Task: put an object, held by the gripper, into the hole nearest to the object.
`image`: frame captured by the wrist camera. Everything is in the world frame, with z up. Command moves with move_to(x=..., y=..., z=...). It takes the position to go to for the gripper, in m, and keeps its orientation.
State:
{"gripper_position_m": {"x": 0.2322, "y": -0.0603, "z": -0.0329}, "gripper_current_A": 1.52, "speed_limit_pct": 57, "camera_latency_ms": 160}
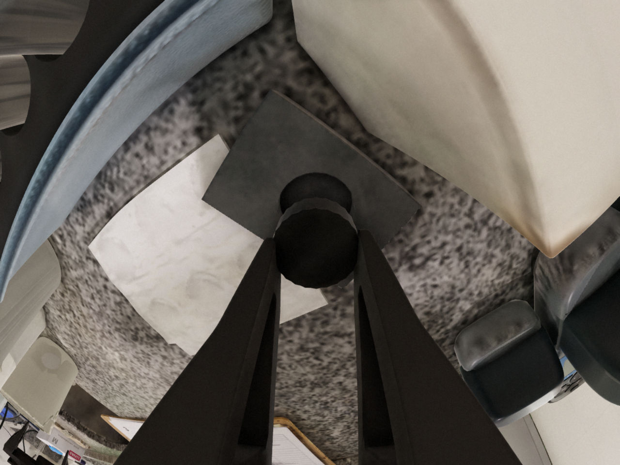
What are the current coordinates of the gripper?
{"x": 0.2322, "y": -0.0603, "z": -0.0329}
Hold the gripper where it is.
move_to(x=0.2322, y=-0.0603, z=-0.0329)
